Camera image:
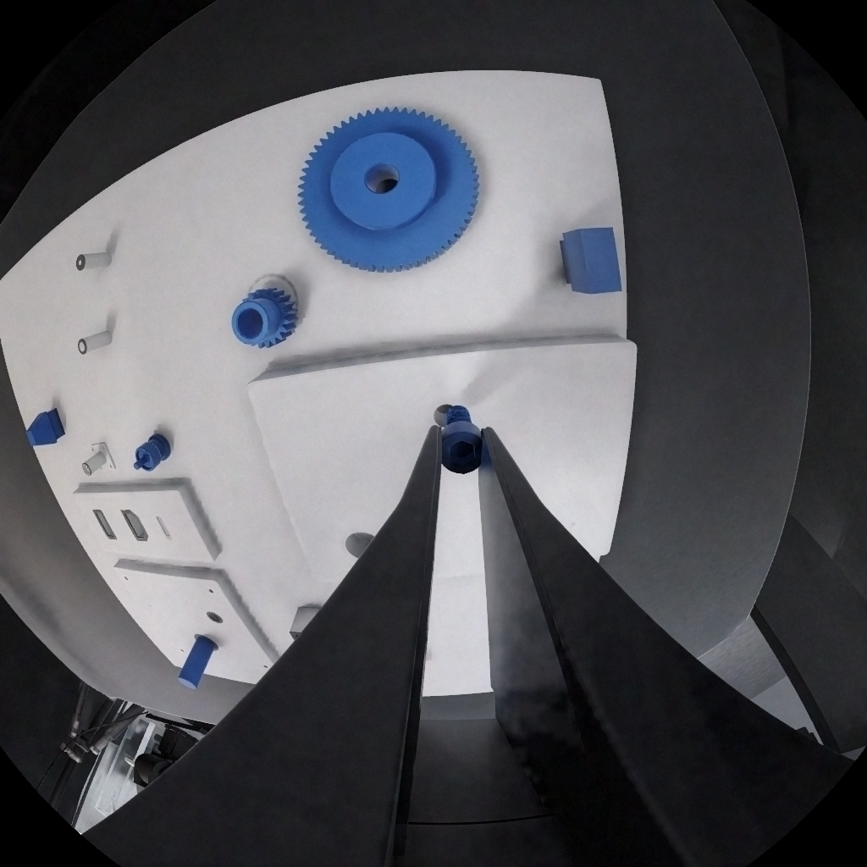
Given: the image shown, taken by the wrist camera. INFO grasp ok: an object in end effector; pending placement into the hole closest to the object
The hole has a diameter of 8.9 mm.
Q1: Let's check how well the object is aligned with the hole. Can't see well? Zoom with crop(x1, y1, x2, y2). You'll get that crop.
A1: crop(390, 360, 500, 470)
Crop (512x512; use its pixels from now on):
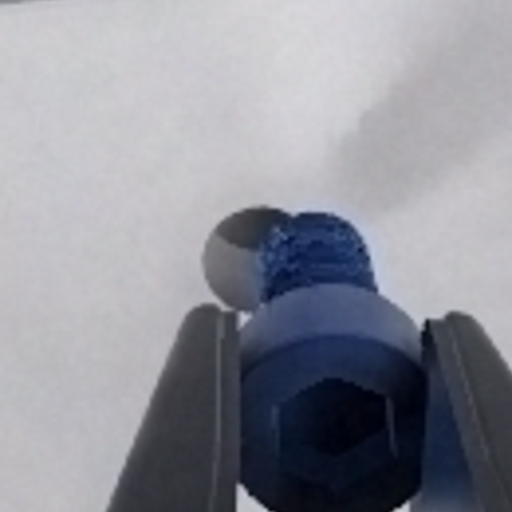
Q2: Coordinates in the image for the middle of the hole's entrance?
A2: (261, 261)
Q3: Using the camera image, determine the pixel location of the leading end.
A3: (312, 262)
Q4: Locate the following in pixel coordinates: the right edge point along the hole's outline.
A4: (318, 255)
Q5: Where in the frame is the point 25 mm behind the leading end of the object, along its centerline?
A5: (329, 412)
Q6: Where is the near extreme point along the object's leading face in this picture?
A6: (306, 207)
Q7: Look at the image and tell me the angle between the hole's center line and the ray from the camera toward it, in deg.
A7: 22°
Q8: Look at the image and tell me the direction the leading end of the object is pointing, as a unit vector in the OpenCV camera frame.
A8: [0.02, -0.40, 0.92]
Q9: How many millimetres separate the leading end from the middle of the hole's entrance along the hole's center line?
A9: 9.0 mm
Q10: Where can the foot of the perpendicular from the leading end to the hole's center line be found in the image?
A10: (264, 307)
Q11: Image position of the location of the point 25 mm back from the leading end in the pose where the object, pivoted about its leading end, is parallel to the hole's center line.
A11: (335, 419)
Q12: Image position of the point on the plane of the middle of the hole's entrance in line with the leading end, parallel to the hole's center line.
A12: (306, 218)
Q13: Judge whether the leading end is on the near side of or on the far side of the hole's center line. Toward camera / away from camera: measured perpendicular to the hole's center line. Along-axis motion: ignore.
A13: Near side
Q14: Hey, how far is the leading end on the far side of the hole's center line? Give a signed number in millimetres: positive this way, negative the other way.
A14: -3.2
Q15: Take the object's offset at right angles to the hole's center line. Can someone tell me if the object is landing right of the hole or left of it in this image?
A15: It's landing right of it.
